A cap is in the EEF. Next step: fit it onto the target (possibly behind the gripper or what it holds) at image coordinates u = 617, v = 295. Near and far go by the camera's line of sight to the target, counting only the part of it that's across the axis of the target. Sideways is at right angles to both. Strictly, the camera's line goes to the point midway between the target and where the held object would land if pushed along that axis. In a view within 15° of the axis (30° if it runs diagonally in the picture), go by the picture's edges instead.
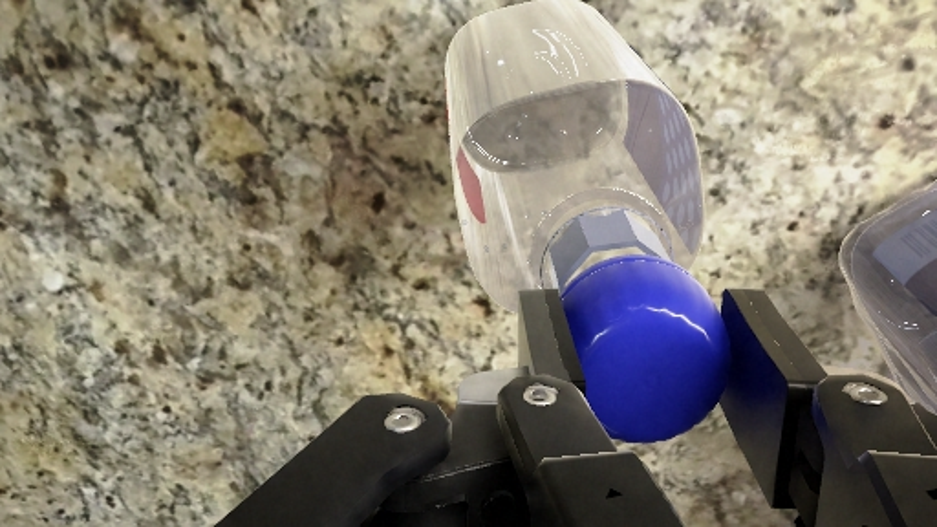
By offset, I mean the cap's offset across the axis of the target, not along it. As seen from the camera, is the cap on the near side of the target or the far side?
near
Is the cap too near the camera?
Yes
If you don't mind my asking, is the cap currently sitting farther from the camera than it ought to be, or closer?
closer
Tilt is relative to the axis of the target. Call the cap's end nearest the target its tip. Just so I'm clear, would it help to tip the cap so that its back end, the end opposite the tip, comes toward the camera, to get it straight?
No
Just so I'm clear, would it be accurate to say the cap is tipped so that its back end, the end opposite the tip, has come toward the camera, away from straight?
Yes
